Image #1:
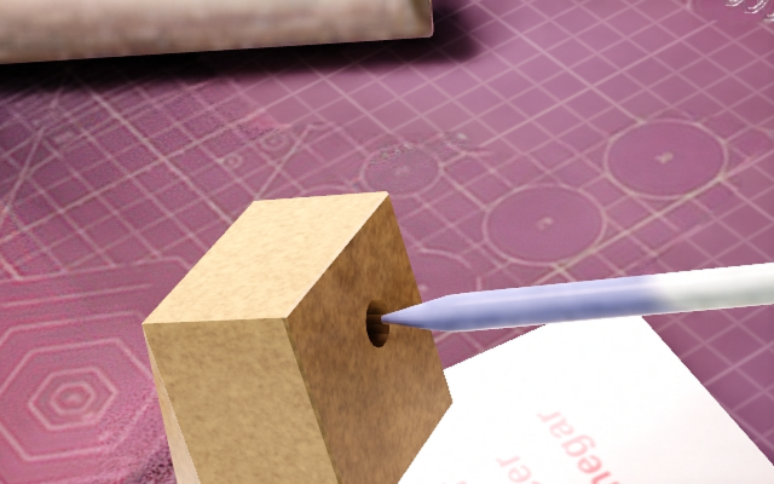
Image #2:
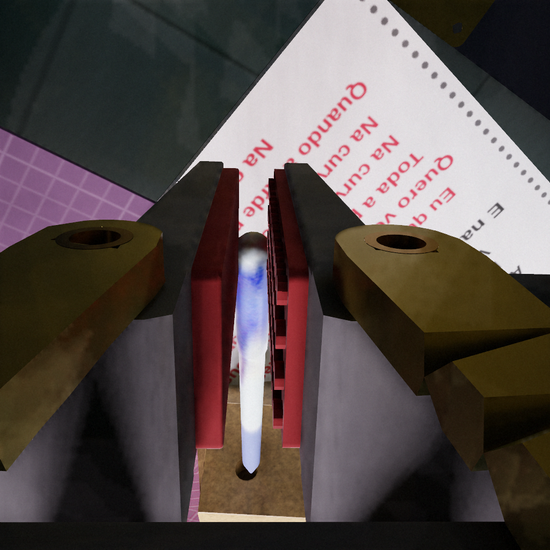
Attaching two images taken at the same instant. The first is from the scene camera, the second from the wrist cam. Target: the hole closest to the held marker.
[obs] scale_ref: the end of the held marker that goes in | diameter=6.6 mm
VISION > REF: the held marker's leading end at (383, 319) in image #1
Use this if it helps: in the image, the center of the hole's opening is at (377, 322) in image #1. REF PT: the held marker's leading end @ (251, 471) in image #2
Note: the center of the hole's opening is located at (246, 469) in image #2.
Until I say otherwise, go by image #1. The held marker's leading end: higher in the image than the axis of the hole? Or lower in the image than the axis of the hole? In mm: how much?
0 mm
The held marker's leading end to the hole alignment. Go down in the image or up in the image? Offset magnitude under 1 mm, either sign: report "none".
none
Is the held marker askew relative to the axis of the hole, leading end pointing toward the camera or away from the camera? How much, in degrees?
away, 2 degrees
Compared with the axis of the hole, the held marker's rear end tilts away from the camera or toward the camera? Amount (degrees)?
toward, 2 degrees
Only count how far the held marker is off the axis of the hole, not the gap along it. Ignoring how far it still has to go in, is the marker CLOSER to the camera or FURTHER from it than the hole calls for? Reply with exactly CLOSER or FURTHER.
CLOSER
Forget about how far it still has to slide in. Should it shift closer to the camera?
No
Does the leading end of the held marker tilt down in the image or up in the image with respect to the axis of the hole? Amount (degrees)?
down, 3 degrees
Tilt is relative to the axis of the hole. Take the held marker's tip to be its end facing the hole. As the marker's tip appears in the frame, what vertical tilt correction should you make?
Tip tilted up
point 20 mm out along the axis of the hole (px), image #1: (472, 318)
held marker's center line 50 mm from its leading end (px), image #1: (627, 297)
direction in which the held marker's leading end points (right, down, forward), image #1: [-0.86, 0.10, 0.50]
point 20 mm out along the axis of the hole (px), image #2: (246, 451)
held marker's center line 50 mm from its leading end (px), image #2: (251, 428)
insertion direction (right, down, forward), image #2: [-0.04, 0.62, 0.78]
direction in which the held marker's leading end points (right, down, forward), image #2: [-0.04, 0.58, 0.81]
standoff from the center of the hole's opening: 3 mm
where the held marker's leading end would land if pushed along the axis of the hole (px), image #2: (251, 473)
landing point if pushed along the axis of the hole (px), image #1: (371, 320)
